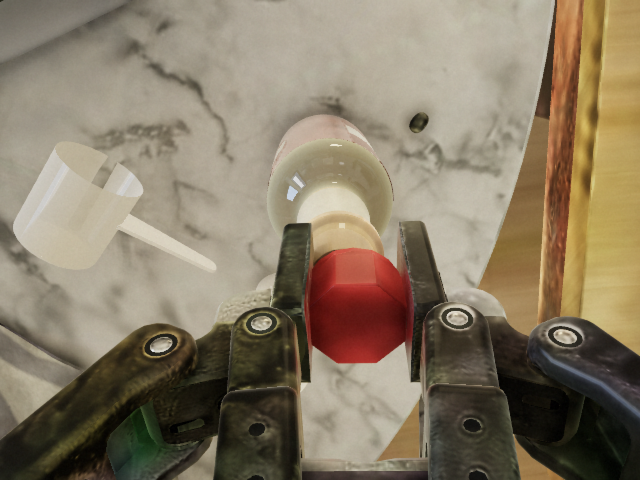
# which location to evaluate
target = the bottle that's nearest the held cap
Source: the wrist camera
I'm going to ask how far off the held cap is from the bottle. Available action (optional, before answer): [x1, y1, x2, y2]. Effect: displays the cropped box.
[280, 200, 460, 380]
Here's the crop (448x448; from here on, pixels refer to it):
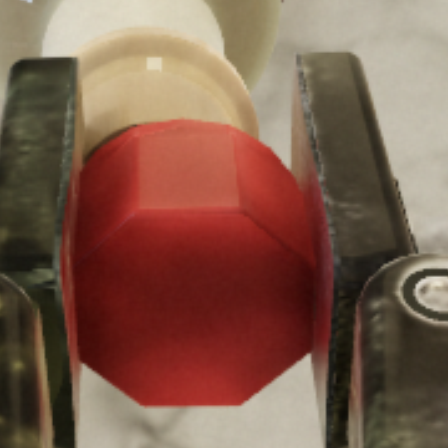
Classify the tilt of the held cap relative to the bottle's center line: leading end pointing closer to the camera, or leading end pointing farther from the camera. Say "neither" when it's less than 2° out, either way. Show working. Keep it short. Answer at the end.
If it were straight, the held cap would be seen about 22° from end-on
It's seen about 35° from end-on
Its tail end leans 35 - 22 = 13° farther from the camera, so its leading end points closer to the camera
Answer: closer
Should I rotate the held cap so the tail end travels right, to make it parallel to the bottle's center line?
yes
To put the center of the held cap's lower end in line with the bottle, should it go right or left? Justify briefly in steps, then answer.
Leading end at (184, 219), bottle at (155, 202)
Gap along the axis ≈ 6.3 mm
Pushed straight on, it lands at (179, 197)
Its miss has a component of 25.3 px right
Scale that way ≈ 9.64 px/mm
Offset = 25.3 / 9.64 = 2.6 mm
Answer: left
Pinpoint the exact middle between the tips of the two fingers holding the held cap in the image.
(182, 130)
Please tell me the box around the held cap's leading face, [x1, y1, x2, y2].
[65, 117, 304, 314]
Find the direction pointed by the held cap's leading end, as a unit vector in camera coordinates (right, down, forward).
[0.01, -0.51, 0.86]
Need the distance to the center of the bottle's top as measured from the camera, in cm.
15.9 cm
